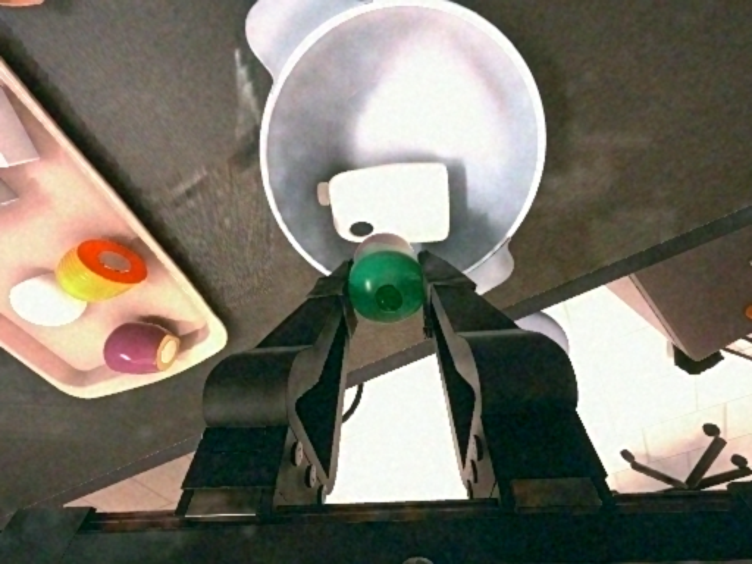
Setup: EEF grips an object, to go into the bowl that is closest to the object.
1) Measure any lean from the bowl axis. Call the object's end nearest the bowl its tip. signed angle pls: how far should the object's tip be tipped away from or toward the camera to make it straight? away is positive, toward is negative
-5°
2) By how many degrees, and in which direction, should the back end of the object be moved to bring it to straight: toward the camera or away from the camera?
5°, away from the camera
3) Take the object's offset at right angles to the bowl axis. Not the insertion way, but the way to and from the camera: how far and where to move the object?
32.0 mm closer to the camera
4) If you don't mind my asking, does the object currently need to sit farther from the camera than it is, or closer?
closer
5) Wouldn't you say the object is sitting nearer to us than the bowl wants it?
No
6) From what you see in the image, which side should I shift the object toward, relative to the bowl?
The right
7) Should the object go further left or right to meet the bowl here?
right
